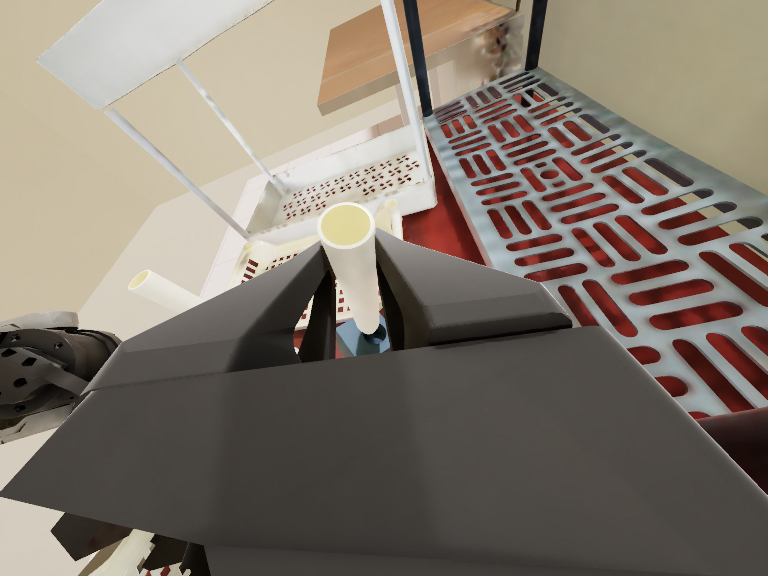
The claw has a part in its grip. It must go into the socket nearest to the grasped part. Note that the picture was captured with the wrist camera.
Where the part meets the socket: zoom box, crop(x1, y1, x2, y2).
crop(310, 270, 420, 380)
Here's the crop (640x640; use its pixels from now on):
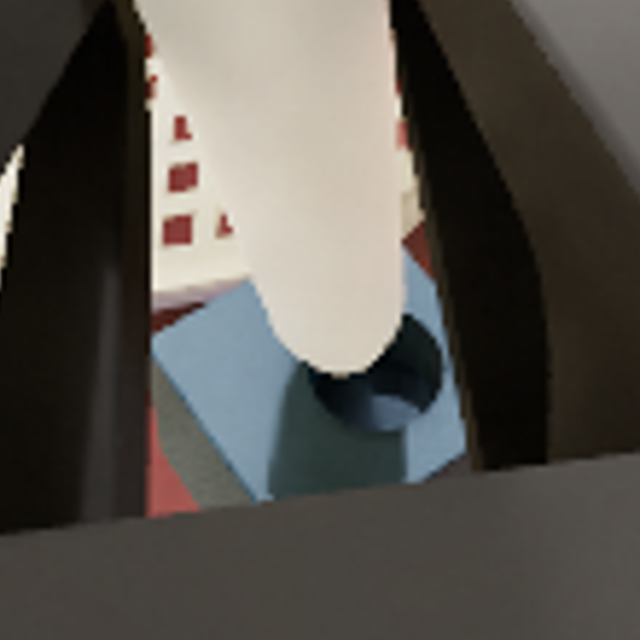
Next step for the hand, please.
Tilt the part's rear end 4° right and 15° away from the camera, pivoting on its leading end. Move the part 6 mm right and 4 mm towards the camera. Then guide it straight in.
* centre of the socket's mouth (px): (376, 366)
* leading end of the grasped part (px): (342, 325)
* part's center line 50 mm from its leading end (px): (319, 223)
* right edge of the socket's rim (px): (445, 371)
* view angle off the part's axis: 14°
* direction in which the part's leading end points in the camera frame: [0.00, 0.39, 0.92]
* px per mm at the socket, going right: 6.6
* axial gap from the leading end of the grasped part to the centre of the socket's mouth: 4 mm
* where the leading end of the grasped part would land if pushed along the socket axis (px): (341, 338)
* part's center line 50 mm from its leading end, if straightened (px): (353, 131)
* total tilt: 15°
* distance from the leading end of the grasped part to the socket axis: 7 mm
